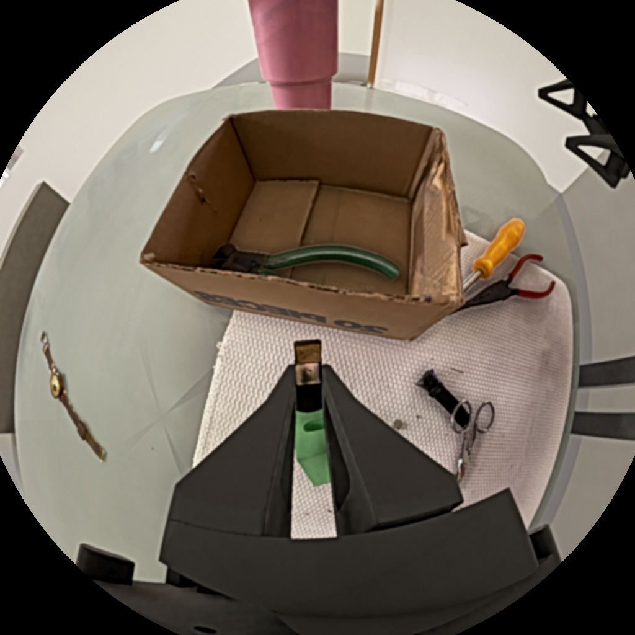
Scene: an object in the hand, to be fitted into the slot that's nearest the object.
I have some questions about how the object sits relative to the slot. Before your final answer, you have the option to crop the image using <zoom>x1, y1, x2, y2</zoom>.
<zoom>250, 300, 390, 440</zoom>
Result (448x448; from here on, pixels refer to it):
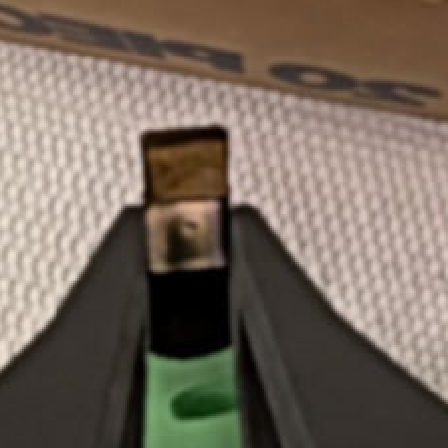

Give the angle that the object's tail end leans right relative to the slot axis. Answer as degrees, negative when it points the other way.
14

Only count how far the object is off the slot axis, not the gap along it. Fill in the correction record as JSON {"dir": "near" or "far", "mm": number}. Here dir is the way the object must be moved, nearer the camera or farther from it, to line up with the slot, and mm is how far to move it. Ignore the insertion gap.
{"dir": "near", "mm": 6.1}

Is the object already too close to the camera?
No

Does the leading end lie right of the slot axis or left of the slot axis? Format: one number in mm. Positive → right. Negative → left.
-4.6

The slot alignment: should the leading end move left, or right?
right

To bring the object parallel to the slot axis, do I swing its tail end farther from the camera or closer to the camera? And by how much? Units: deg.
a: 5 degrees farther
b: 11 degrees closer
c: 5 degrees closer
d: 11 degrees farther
a
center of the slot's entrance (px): (239, 391)
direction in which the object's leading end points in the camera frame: [0.01, 0.92, 0.39]
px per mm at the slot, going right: 6.3
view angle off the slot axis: 44 degrees
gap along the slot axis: 5.9 mm
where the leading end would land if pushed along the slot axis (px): (203, 377)
